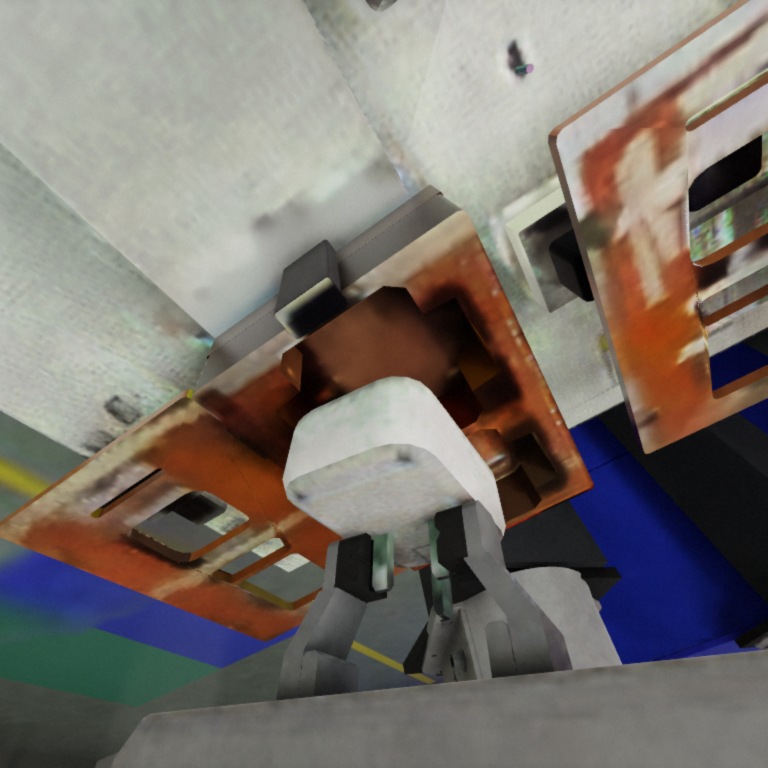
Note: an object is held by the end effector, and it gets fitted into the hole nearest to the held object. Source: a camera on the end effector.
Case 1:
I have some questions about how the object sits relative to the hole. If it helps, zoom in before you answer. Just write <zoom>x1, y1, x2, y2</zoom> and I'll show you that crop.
<zoom>130, 190, 600, 660</zoom>
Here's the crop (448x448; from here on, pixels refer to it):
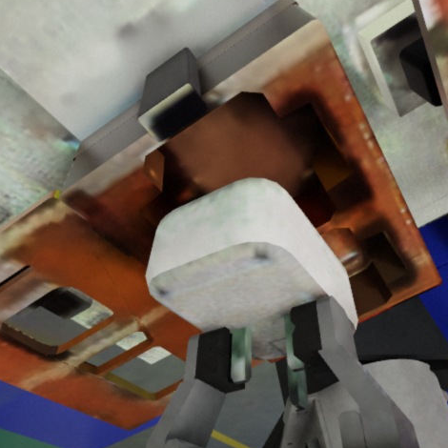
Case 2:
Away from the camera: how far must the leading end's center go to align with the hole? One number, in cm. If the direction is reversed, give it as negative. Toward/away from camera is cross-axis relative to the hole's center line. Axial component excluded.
-1.0
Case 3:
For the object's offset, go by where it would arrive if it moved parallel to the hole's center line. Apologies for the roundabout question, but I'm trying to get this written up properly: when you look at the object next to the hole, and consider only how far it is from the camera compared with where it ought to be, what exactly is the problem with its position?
It's too far from the camera
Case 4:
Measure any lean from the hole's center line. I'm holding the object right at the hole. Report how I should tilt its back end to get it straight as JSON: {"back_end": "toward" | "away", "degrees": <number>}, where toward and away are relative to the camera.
{"back_end": "toward", "degrees": 6}
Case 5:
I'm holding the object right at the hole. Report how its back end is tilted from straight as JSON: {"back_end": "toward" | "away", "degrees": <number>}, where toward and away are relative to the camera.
{"back_end": "away", "degrees": 6}
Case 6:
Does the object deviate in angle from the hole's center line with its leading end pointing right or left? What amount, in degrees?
right, 10°
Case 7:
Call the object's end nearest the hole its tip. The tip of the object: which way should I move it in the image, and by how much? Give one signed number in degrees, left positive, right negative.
10°
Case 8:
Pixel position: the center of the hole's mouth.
(248, 192)
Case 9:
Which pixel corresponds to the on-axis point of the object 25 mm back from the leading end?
(258, 302)
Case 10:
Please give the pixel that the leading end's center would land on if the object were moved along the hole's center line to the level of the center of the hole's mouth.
(248, 208)
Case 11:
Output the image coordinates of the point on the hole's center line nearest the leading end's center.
(257, 231)
